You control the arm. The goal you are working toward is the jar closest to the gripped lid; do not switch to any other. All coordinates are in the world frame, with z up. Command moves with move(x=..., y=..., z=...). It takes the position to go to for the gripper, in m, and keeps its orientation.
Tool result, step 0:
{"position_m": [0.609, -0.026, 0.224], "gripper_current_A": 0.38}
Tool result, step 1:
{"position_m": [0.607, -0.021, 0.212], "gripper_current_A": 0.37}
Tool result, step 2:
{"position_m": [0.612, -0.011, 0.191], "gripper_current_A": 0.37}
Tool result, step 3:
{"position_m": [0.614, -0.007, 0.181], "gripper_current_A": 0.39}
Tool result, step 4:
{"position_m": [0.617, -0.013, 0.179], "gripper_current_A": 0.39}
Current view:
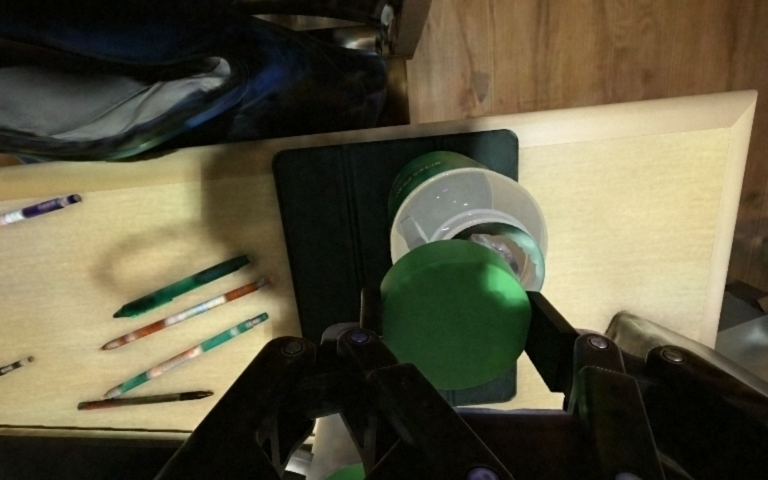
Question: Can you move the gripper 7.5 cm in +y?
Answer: move(x=0.617, y=0.062, z=0.179)
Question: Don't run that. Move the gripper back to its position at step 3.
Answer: move(x=0.614, y=-0.007, z=0.181)
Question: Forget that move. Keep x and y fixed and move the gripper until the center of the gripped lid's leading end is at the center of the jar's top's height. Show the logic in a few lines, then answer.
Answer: Now at [0.617, -0.013, 0.179]
Move by [0.000, 0.000, -0.005]
x: 0.617 + 0.000 = 0.617
y: -0.013 + 0.000 = -0.013
z: 0.179 - 0.005 = 0.174
Answer: move(x=0.617, y=-0.013, z=0.174)
